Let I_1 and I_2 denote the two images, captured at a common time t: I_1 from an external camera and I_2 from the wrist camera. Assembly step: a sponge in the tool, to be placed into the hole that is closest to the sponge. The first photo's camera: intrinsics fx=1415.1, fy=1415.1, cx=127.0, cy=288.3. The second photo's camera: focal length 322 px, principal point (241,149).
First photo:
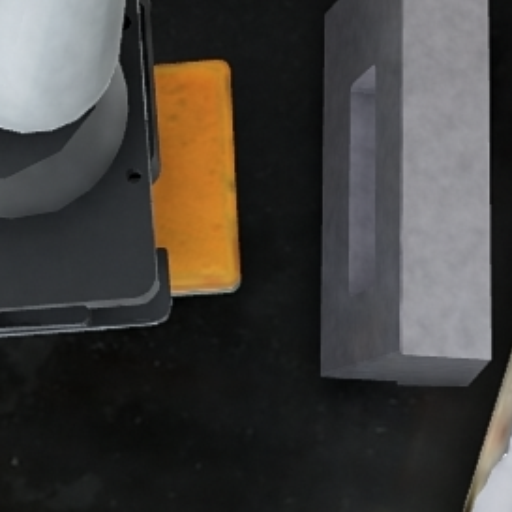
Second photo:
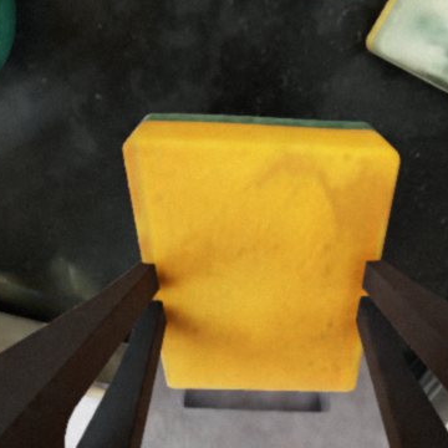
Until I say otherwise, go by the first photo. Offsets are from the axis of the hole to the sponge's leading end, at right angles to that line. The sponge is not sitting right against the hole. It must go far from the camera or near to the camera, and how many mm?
Far from the camera, by 4.7 mm.

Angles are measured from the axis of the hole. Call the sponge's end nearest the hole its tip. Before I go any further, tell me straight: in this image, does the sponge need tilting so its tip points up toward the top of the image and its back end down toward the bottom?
No

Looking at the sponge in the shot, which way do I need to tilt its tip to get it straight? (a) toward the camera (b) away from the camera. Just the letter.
b

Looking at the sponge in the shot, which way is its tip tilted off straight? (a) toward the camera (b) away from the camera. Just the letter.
a

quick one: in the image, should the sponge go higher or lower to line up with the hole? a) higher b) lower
a

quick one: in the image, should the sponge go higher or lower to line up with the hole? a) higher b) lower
a

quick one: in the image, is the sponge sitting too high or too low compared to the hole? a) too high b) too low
b
